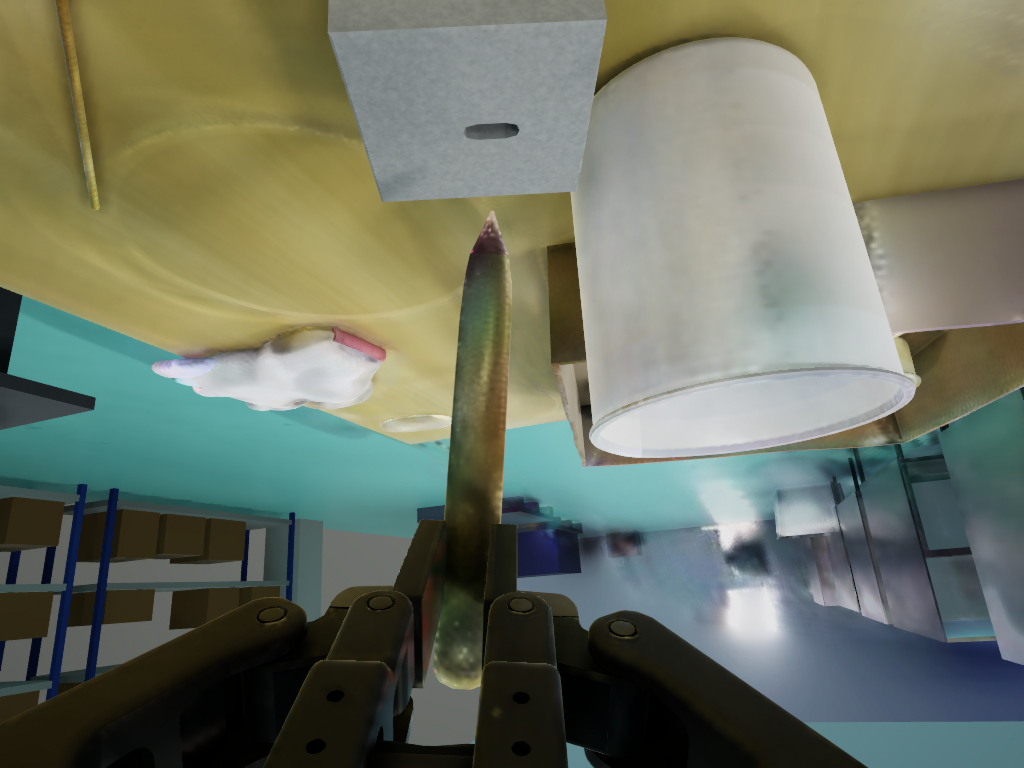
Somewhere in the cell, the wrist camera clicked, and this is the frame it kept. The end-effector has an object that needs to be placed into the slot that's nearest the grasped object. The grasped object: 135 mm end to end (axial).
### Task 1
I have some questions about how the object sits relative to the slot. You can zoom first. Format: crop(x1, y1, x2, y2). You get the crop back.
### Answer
crop(300, 40, 650, 390)
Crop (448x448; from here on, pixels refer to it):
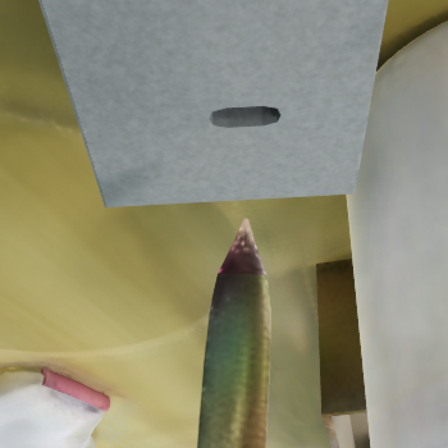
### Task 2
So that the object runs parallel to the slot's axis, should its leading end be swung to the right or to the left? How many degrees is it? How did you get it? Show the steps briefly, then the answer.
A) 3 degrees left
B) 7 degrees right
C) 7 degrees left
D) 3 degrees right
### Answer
Leading end at (246,218)
50 mm back along its center line: (232,417)
If it were straight, that would be at (259,413)
The difference has a component of 27.6 px to the left
At about 4.5 px/mm, that's 27.6 / 4.5 = 6.1 mm
Its rear end leans asin(6.1 / 50) = 7° that way, so its leading end points to the right
Answer: C
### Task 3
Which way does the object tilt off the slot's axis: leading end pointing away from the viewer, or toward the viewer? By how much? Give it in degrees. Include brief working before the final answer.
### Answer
Leading end at (246,218)
50 mm back along its center line: (232,417)
If it were straight, that would be at (259,413)
The difference has a component of 4.4 px away from the viewer
At about 1.56 px/mm, that's 4.4 / 1.56 = 2.8 mm
Its rear end leans asin(2.8 / 50) = 3° that way, so its leading end points toward the viewer
Answer: 3 degrees toward
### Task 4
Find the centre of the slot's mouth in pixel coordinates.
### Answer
(245,117)
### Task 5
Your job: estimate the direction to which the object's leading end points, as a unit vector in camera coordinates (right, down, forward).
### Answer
[0.05, -0.96, 0.26]
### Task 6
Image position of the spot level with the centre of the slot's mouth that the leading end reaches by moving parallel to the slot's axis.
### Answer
(239,117)
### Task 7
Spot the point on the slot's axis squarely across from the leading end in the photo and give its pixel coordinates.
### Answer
(252,218)
